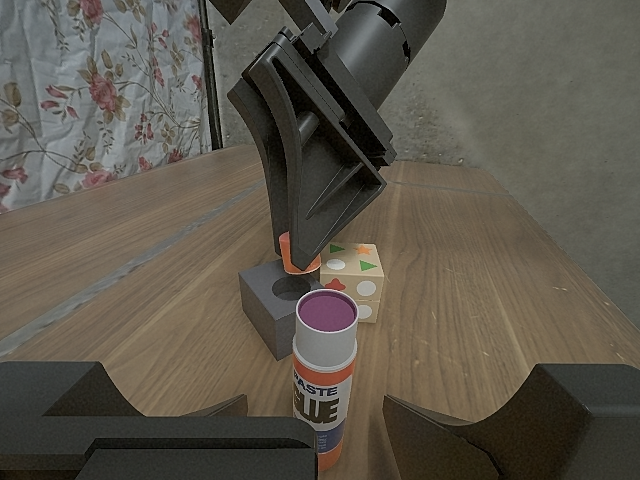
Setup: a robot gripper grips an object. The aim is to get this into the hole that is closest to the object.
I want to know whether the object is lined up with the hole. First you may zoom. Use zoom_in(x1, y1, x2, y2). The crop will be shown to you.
zoom_in(250, 210, 370, 330)
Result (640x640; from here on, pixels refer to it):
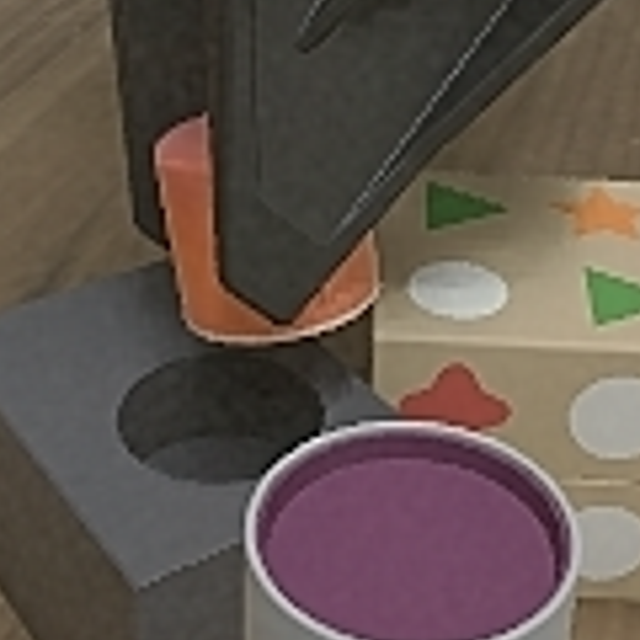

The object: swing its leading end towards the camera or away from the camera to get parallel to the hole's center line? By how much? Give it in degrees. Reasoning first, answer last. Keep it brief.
Leading end at (282, 299)
10 mm back along its center line: (270, 233)
If it were straight, that would be at (283, 238)
The difference has a component of 7.0 px away from the camera
At about 3.86 px/mm, that's 7.0 / 3.86 = 1.8 mm
Its upper end leans asin(1.8 / 10) = 10° that way, so its leading end points towards the camera
Answer: away, 10°

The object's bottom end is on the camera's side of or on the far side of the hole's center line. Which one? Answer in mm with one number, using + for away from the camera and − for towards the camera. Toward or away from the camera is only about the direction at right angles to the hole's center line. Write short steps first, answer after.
Leading end at (282, 299), hole at (221, 414)
Gap along the axis ≈ 14.4 mm
Pushed straight in, it lands at (281, 382)
Its miss has a component of 30.9 px away from the camera
Scale that way ≈ 4.4 px/mm
Offset = 30.9 / 4.4 = 7.0 mm
Answer: +7.0

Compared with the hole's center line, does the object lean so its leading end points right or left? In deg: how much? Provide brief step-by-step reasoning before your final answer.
Leading end at (282, 299)
10 mm back along its center line: (270, 233)
If it were straight, that would be at (283, 238)
The difference has a component of 12.5 px left
At about 7.34 px/mm, that's 12.5 / 7.34 = 1.7 mm
Its upper end leans asin(1.7 / 10) = 10° that way, so its leading end points right
Answer: right, 10°

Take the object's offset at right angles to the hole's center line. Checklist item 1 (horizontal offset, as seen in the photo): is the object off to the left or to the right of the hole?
Right

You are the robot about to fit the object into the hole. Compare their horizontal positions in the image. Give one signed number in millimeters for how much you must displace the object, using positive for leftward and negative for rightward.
+8.4 mm

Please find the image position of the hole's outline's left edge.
(116, 415)

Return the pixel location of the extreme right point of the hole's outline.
(324, 413)

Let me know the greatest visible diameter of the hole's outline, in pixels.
208 px

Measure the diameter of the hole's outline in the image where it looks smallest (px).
130 px

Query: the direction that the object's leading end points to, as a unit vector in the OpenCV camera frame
[0.14, 0.94, 0.32]

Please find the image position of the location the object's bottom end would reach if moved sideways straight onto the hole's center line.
(220, 329)

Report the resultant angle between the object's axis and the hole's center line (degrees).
14°
